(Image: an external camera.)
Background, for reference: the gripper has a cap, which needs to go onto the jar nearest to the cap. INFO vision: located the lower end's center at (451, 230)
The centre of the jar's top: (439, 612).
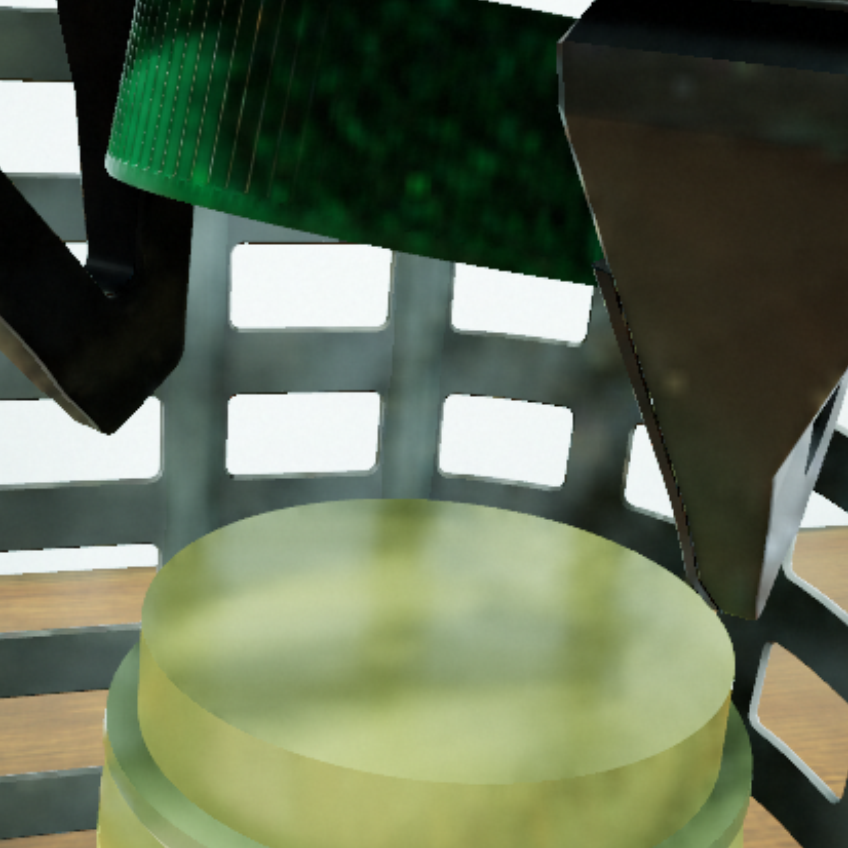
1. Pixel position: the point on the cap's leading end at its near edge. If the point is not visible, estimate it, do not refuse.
(453, 262)
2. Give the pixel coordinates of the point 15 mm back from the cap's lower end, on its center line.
(480, 78)
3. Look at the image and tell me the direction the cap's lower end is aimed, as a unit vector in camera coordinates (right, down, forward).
[-0.18, 0.98, 0.12]
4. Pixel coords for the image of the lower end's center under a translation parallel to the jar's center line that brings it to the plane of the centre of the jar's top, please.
(423, 590)
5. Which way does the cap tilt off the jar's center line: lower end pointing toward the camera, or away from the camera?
toward
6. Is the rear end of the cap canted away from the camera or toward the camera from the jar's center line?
away
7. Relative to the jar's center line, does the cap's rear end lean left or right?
right
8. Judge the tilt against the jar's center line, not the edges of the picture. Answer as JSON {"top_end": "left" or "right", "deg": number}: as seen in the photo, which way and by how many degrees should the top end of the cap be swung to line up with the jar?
{"top_end": "left", "deg": 6}
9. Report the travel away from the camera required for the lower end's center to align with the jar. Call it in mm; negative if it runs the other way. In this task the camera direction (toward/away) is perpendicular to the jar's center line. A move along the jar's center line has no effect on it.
-4.7
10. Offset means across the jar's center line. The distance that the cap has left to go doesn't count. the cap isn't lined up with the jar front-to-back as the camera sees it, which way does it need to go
forward, toward the camera
